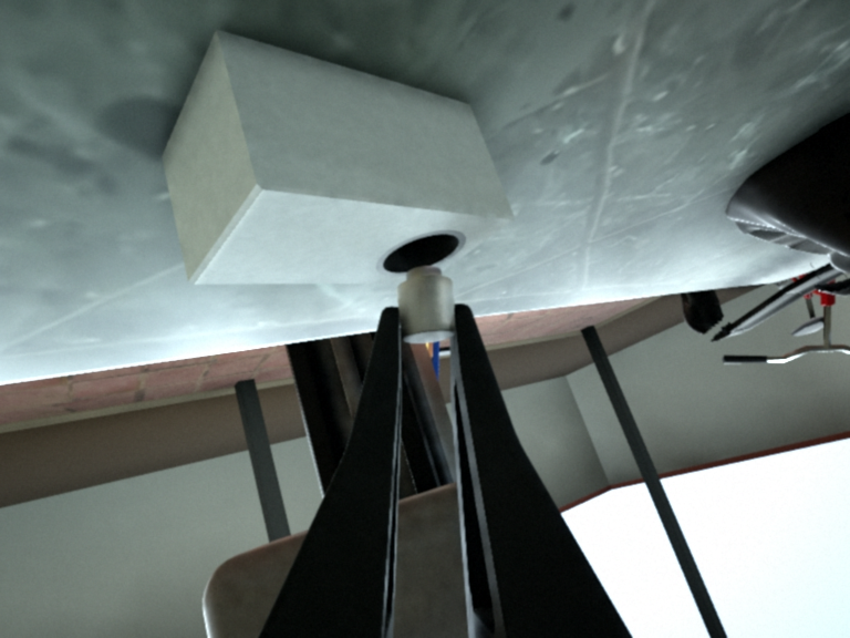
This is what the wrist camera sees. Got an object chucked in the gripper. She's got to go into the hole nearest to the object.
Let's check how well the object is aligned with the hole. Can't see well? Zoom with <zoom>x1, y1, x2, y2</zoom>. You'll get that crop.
<zoom>320, 190, 500, 370</zoom>
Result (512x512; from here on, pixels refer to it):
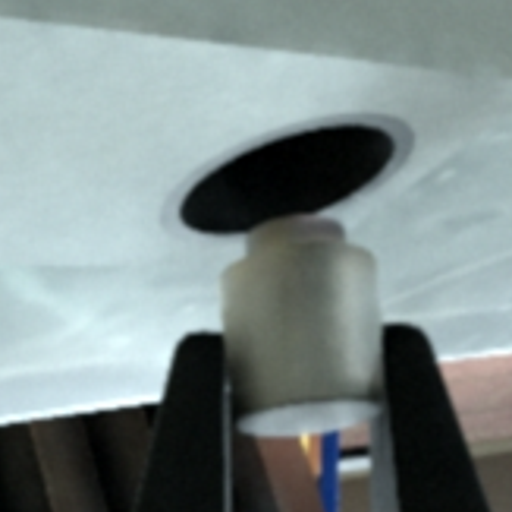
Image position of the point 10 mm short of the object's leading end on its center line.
x=308, y=358
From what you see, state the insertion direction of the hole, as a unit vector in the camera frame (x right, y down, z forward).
[-0.30, -0.92, 0.26]
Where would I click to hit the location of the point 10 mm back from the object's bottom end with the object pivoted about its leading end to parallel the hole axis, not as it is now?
x=334, y=352
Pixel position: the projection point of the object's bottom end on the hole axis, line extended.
x=293, y=199
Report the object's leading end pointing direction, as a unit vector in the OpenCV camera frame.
[-0.11, -0.96, 0.26]
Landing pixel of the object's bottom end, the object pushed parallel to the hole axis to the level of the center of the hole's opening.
x=288, y=215
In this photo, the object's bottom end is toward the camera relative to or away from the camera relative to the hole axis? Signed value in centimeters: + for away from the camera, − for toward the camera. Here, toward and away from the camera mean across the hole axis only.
+0.64
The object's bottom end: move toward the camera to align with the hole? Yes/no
yes
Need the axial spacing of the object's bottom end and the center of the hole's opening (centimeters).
0.13 cm
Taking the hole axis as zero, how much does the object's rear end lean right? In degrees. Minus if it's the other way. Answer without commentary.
-11
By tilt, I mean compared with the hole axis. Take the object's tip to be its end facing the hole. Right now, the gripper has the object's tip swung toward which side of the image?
Right
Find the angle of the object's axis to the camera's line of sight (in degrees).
70°
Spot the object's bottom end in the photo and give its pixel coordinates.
x=293, y=231
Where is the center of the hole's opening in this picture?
x=287, y=182
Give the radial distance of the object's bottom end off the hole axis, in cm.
0.64 cm
